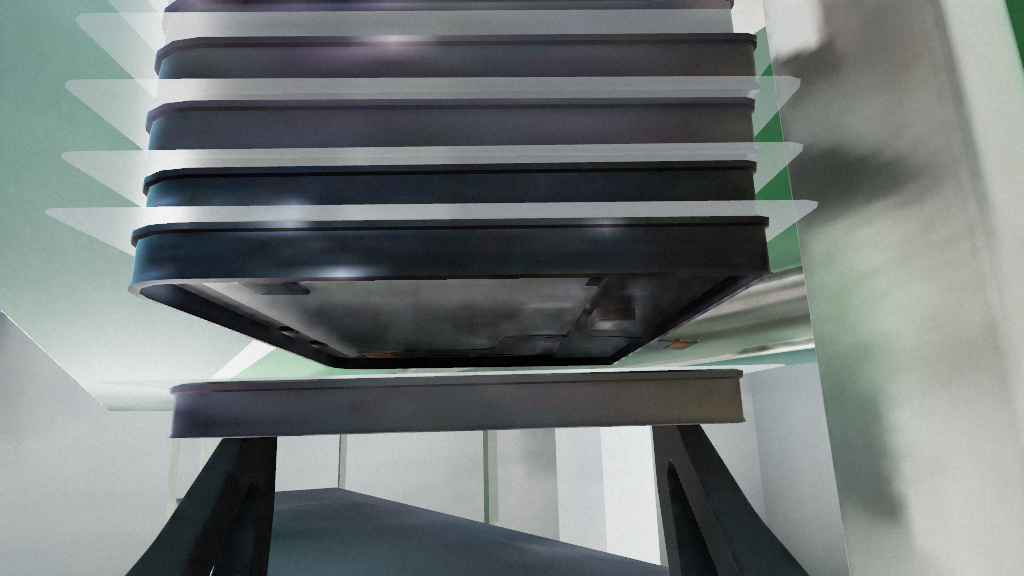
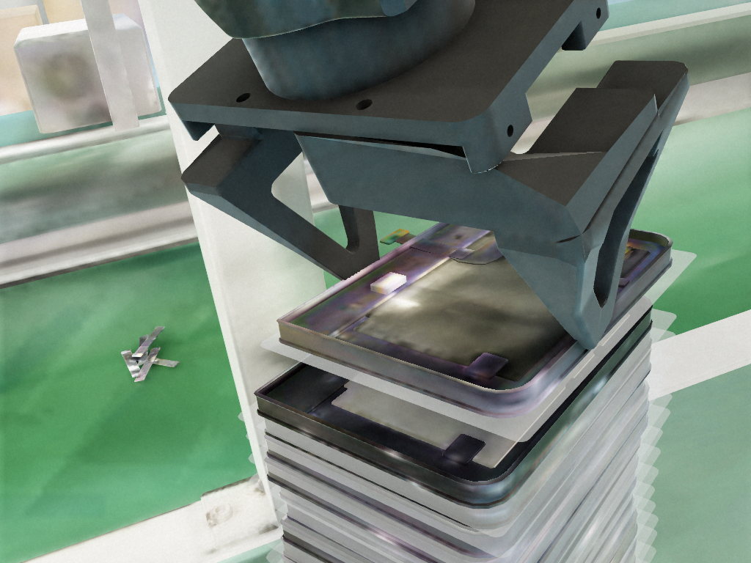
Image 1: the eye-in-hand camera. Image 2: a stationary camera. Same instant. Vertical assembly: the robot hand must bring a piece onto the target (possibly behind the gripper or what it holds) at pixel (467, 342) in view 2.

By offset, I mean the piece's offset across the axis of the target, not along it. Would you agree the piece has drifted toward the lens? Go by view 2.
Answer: No
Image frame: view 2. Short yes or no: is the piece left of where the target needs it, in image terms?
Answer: No
